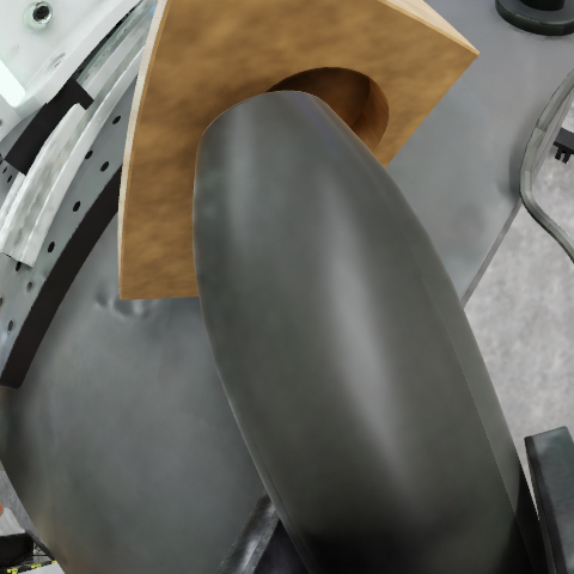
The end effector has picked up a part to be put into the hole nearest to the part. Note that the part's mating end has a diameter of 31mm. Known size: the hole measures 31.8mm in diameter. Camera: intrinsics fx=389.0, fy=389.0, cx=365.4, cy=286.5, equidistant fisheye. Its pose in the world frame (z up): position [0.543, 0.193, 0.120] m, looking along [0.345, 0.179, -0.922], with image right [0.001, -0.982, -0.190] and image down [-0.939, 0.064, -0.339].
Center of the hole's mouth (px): (317, 132)
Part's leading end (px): (263, 132)
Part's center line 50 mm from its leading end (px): (365, 403)
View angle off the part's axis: 57°
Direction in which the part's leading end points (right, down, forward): [-0.37, -0.92, 0.12]
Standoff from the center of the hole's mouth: 4 mm
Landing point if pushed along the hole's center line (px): (259, 117)
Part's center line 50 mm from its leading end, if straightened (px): (353, 410)

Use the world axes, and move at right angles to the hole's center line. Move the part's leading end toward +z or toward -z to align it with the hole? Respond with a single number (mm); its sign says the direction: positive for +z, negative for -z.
-10

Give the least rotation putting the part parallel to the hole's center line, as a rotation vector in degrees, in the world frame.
[-6, 15, 1]

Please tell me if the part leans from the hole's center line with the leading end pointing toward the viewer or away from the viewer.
Toward

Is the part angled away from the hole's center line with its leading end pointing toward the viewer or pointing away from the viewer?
Toward

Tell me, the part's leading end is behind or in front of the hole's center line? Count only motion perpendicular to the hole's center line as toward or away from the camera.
In front

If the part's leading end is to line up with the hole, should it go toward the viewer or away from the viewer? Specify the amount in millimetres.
Away, 9 mm

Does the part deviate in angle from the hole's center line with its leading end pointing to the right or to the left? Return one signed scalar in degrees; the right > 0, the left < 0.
-1

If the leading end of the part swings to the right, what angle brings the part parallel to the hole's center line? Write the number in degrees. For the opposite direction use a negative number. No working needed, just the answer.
1

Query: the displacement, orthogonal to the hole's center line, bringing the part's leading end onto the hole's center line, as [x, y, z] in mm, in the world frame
[3.0, -8.2, -10.0]

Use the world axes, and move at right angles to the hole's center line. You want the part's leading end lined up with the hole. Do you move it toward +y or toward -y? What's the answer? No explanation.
-y

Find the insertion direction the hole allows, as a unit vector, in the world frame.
[0.94, 0.35, 0.00]
